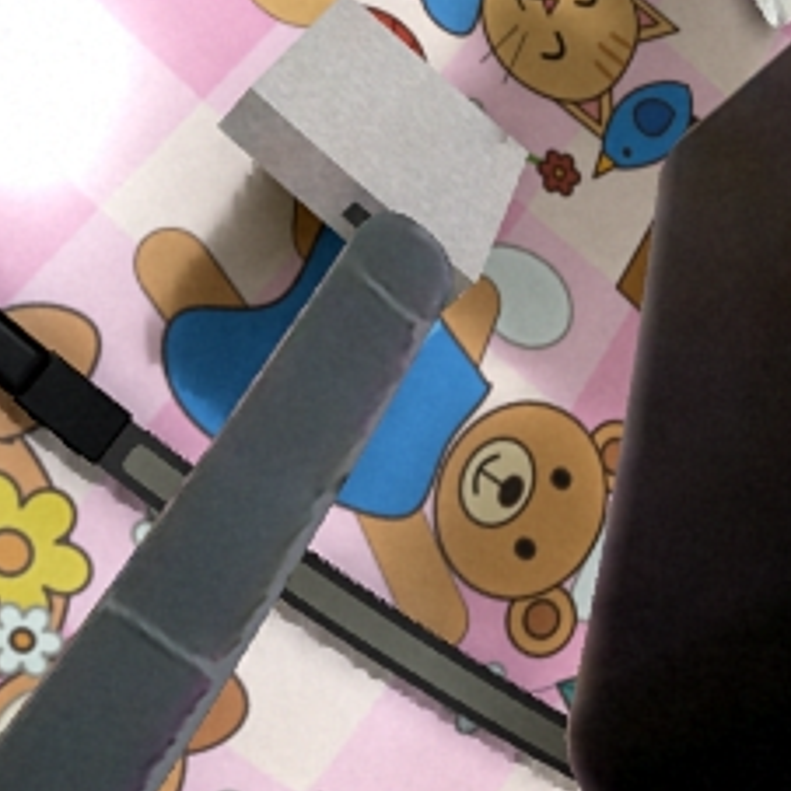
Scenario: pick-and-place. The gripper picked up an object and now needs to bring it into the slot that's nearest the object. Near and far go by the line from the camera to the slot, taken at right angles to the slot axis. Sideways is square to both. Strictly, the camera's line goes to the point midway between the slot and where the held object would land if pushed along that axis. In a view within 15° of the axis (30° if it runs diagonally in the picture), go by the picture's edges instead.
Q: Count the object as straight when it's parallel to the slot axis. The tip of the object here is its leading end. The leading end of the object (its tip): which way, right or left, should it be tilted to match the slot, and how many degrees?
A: Left, 2°

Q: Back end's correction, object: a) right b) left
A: a

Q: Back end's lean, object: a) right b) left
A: b

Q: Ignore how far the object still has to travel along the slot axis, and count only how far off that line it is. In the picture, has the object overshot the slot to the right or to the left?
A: It has overshot to the right.

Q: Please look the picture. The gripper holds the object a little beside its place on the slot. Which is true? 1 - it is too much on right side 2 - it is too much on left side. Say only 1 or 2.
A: 1

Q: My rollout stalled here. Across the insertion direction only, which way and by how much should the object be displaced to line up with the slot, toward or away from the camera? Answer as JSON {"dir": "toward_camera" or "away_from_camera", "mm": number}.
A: {"dir": "away_from_camera", "mm": 5.5}

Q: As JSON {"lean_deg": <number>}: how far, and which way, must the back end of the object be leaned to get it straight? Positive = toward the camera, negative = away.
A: {"lean_deg": 14}

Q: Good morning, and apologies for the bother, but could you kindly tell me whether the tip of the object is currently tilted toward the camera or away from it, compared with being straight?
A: Toward
